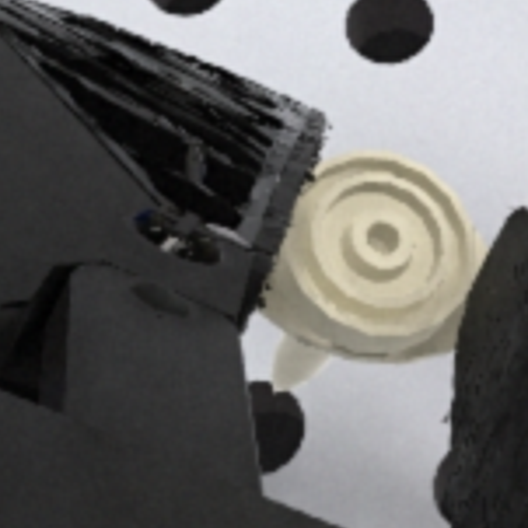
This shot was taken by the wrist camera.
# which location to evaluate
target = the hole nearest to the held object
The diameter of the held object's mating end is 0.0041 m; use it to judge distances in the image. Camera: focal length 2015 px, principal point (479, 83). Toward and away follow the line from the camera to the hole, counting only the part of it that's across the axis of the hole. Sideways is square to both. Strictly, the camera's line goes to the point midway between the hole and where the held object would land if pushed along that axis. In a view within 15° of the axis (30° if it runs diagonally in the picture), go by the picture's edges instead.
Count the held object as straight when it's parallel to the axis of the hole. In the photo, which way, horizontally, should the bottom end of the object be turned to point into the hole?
Right
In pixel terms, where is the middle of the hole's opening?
(256, 427)
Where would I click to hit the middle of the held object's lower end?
(274, 392)
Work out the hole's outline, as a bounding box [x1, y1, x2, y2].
[207, 380, 305, 476]
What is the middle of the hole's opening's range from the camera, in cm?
21.4 cm
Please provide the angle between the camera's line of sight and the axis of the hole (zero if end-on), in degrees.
18°
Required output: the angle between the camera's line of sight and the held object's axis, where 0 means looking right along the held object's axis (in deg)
24°
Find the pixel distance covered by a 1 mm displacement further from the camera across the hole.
9.2
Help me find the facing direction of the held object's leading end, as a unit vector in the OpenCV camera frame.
[-0.32, 0.46, 0.83]
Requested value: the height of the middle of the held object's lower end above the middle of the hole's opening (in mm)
11.6 mm
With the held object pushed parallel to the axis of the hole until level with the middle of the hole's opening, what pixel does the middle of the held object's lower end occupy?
(288, 425)
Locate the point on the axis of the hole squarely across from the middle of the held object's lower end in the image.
(240, 395)
